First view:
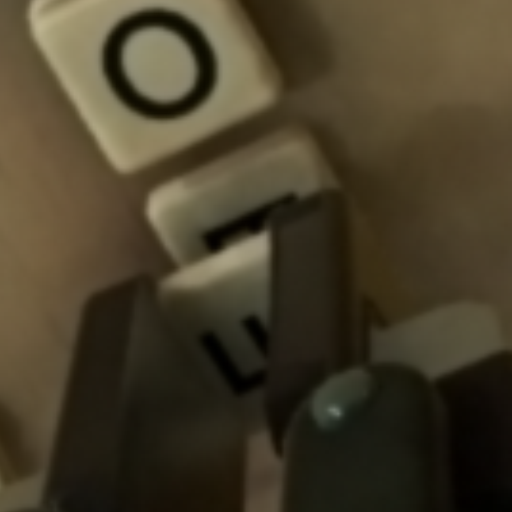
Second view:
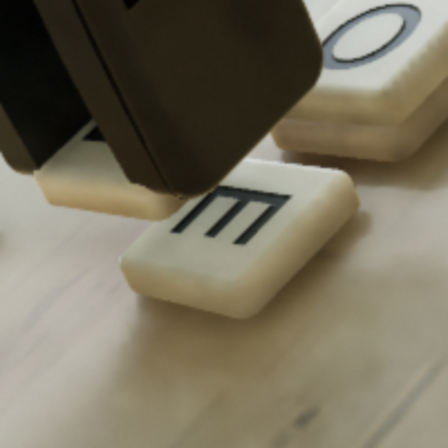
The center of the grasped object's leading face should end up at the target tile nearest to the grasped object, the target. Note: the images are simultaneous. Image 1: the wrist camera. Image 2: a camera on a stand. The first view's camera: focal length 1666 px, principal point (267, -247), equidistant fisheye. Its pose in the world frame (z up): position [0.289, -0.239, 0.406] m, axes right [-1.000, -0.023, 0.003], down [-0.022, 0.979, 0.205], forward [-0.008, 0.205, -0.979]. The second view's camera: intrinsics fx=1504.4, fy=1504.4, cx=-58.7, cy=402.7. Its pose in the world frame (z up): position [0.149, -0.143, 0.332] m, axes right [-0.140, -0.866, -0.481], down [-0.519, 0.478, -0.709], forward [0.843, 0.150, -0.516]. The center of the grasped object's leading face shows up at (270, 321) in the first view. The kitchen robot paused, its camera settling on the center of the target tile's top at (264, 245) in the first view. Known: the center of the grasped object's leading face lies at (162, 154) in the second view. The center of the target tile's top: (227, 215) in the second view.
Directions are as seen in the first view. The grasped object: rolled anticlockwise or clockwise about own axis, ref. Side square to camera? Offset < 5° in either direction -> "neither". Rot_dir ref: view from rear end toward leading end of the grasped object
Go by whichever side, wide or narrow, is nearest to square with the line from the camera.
anticlockwise

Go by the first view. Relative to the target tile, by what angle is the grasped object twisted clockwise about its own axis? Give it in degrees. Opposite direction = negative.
-1

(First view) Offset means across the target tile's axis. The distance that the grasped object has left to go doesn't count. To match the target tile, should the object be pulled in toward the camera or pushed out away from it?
Pulled in

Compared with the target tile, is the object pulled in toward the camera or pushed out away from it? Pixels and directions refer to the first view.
Pushed out

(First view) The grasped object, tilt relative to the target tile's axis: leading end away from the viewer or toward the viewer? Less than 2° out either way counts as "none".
none
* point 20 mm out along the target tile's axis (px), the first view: (264, 346)
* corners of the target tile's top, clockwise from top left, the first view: (140, 211), (303, 134), (385, 277), (226, 349)
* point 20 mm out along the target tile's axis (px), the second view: (147, 55)
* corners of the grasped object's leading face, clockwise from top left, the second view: (42, 205), (159, 93), (291, 100), (165, 225)
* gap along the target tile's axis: 10.2 mm
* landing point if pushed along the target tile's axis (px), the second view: (202, 233)
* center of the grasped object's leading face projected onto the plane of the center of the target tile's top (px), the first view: (270, 271)
